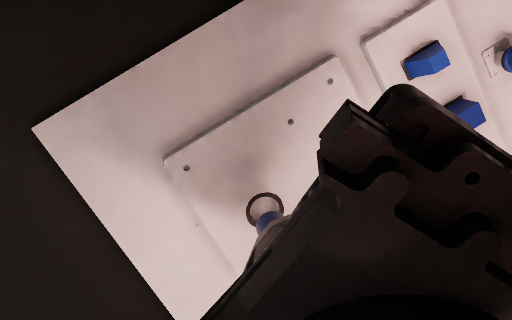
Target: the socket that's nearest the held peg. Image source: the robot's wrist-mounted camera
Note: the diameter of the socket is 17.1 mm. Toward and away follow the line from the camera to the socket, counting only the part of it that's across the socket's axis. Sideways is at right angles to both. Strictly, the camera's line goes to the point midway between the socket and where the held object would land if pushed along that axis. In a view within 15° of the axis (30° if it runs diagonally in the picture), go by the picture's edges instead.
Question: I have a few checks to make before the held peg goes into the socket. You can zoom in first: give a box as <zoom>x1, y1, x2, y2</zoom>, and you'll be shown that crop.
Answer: <zoom>210, 170, 310, 270</zoom>
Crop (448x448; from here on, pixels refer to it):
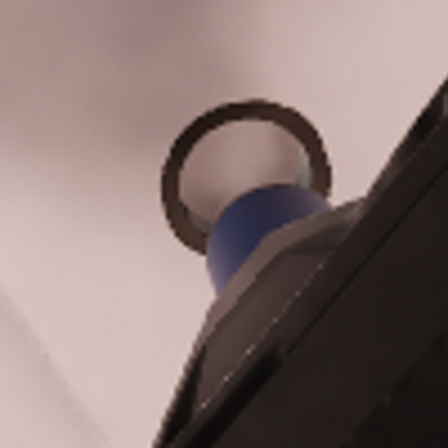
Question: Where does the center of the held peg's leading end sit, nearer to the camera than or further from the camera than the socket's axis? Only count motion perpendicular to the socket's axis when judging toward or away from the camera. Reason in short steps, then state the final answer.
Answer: Leading end at (277, 252), socket at (246, 184)
Gap along the axis ≈ 31.8 mm
Pushed straight in, it lands at (229, 155)
Its miss has a component of 33.0 px nearer to the camera
Scale that way ≈ 7.39 px/mm
Offset = 33.0 / 7.39 = 4.5 mm
So: nearer
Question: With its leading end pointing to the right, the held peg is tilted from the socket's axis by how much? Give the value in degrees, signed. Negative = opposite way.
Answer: 0
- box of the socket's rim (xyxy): [179, 120, 312, 247]
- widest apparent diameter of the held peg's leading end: 146 px
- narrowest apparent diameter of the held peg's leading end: 137 px
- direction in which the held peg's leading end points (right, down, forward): [-0.12, -0.18, 0.98]
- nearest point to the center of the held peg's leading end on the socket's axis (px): (295, 284)
